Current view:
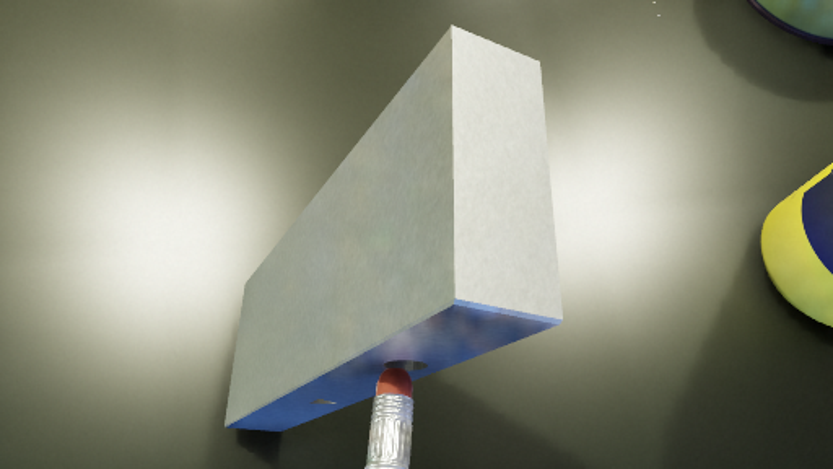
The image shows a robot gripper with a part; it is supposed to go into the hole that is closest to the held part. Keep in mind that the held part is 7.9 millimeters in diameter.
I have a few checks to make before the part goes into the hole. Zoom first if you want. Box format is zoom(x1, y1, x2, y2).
zoom(300, 299, 470, 469)
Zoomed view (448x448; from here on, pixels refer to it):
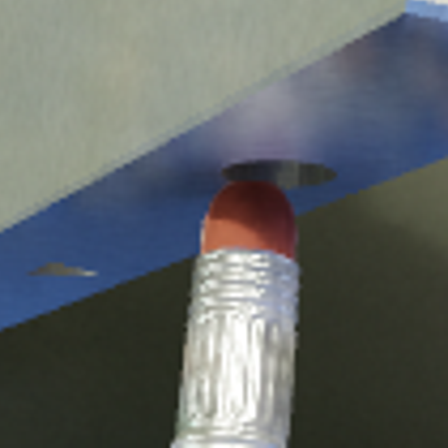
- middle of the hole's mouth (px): [278, 174]
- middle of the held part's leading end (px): [254, 185]
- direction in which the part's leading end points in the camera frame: [0.06, -0.80, 0.60]
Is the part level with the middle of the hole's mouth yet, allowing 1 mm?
yes
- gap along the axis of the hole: 0.7 mm
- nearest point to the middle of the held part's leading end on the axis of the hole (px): [278, 184]
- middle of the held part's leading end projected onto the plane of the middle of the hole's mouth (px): [254, 175]
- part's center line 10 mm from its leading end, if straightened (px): [249, 329]
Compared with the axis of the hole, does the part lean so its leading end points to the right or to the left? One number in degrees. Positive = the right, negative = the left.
+3
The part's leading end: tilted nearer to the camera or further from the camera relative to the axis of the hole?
further
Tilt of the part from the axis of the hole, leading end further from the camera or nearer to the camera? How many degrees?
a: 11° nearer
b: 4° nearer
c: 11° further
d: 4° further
c
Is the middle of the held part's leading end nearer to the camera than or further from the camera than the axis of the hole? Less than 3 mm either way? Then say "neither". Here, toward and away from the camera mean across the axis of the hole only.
neither
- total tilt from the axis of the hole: 12°
